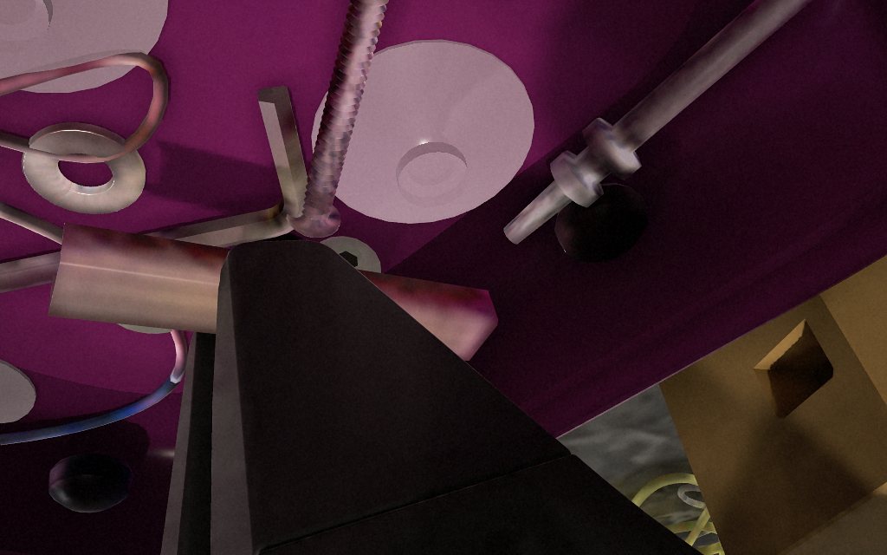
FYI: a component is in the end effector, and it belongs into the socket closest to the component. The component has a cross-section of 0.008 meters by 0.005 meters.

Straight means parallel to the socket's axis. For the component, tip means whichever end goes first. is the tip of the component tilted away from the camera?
yes

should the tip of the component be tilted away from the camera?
no

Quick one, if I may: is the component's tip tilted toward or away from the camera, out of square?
Away

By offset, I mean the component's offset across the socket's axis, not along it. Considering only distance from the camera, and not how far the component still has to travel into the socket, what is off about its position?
It is too close to the camera

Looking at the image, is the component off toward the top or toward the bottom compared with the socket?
It's off toward the top of the image.

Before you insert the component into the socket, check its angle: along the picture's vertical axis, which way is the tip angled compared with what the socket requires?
Down

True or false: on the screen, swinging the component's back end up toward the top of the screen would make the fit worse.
True

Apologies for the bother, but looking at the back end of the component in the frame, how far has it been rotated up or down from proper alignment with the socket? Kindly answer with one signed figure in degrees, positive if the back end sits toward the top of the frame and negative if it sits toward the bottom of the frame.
+2°
